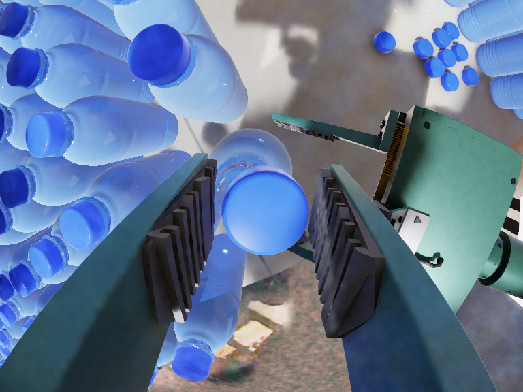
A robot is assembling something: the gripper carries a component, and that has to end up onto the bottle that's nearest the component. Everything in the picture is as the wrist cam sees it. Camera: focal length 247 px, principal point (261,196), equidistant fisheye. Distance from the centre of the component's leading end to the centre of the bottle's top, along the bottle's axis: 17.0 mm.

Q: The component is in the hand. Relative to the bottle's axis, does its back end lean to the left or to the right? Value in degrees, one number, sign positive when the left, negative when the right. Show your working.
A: Leading end at (263,205)
10 mm back along its center line: (265,213)
If it were straight, that would be at (263,214)
The difference has a component of 2.1 px to the right
At about 3.08 px/mm, that's 2.1 / 3.08 = 0.7 mm
Its back end leans asin(0.7 / 10) = 4° that way, so its leading end points to the left
=> -4
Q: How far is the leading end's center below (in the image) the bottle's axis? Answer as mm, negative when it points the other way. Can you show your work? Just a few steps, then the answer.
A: Leading end at (263,205), bottle at (241,194)
Gap along the axis ≈ 17.0 mm
Pushed straight on, it lands at (264,193)
Its miss has a component of 0.9 px toward the top of the picture
Scale that way ≈ 2.25 px/mm
Offset = 0.9 / 2.25 = 0.4 mm
=> -0.4
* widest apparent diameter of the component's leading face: 79 px
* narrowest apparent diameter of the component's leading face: 76 px
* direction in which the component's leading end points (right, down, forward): [-0.05, -0.21, 0.98]
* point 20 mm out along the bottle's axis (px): (235,208)
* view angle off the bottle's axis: 16°
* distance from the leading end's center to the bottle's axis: 10.0 mm
